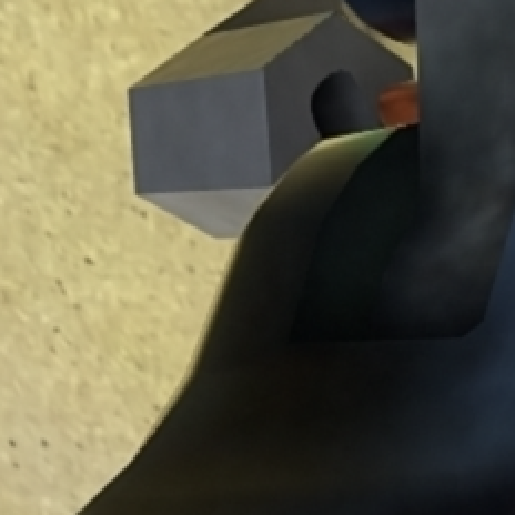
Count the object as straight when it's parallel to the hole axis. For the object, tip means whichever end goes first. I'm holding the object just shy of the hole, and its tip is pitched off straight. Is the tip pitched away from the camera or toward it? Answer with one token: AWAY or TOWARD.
AWAY

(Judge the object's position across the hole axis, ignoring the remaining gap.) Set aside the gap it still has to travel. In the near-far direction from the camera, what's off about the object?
It's too far from the camera.
